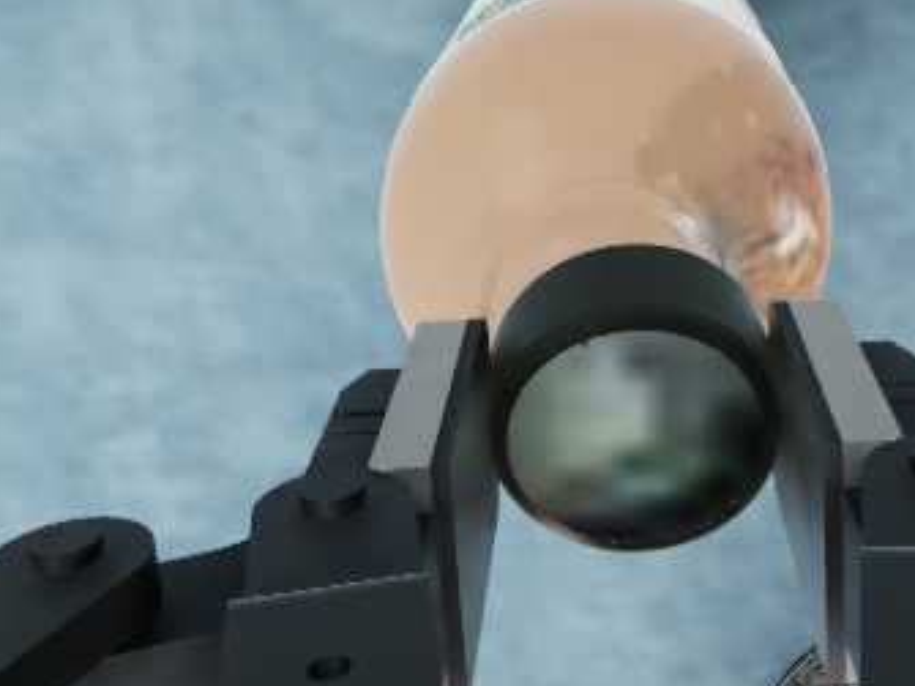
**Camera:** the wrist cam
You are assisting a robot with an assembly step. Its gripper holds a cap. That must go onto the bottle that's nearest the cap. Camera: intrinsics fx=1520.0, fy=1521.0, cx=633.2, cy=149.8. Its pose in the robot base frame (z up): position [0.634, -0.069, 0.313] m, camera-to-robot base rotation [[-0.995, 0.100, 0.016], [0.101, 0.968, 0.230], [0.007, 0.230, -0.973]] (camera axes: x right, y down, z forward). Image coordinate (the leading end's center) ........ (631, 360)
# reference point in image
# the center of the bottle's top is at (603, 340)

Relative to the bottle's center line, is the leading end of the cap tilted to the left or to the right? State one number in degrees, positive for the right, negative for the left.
0
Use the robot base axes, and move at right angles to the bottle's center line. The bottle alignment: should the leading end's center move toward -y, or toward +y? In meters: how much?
0.0004 m +y
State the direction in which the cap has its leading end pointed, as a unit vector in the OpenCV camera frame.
[-0.01, -0.42, 0.91]
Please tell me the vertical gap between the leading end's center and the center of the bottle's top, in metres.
0.0080
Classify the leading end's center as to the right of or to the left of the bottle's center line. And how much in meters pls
0.0031 m right
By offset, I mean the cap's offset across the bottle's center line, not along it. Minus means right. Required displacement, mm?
3.1 mm
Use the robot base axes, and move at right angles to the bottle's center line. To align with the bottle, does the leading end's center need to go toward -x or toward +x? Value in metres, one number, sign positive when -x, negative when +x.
-0.0031
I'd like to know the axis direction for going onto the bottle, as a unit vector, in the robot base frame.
[0.00, 0.00, -1.00]
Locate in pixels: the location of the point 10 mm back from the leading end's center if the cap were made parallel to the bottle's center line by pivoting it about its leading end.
(631, 396)
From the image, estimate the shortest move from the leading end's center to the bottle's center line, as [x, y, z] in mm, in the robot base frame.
[3.1, 0.4, 0.0]
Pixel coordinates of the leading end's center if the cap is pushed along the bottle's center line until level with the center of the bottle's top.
(630, 334)
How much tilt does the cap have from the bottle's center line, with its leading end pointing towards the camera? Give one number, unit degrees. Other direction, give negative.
12
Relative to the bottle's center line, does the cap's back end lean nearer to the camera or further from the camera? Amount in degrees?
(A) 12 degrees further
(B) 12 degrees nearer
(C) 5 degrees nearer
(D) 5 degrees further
A
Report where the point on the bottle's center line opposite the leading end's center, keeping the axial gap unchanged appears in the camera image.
(602, 366)
